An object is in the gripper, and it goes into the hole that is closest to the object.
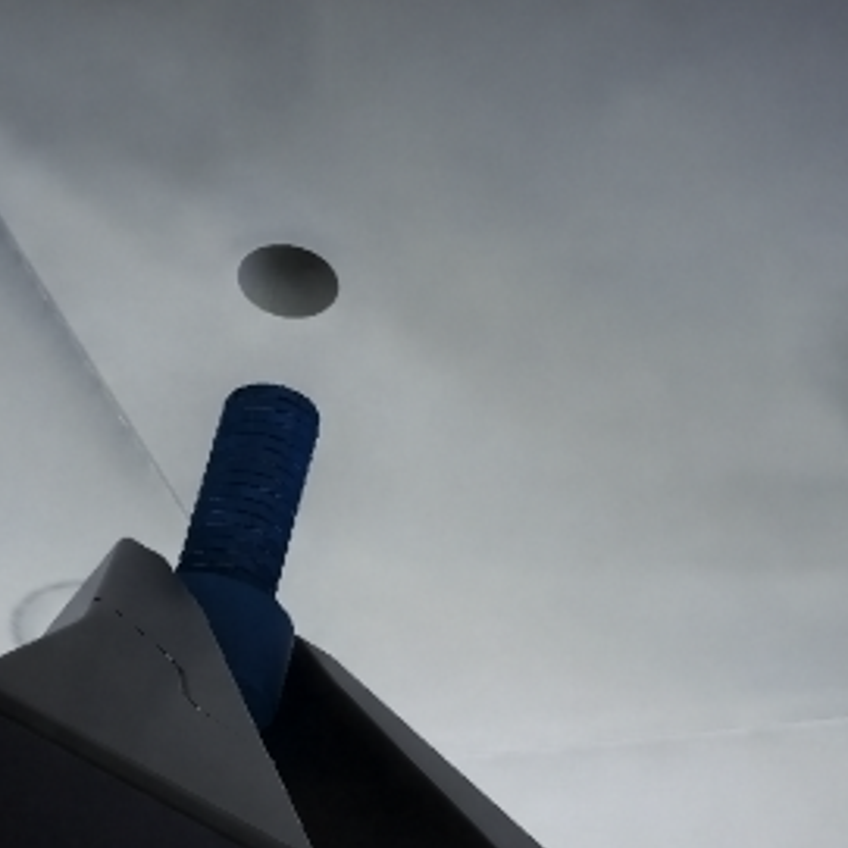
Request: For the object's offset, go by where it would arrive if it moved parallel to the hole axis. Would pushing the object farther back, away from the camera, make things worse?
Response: No

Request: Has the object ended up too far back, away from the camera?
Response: No

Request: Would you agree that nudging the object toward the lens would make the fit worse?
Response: Yes

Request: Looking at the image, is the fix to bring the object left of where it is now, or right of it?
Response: The fix is to bring it left.

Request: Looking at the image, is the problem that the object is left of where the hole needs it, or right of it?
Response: It's right of it.

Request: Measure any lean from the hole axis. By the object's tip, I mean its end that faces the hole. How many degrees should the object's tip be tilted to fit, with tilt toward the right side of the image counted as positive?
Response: -3.2°

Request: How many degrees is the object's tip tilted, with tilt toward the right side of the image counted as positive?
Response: 3.2°

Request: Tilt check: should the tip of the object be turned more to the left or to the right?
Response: left

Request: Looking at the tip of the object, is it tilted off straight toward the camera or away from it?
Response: Toward
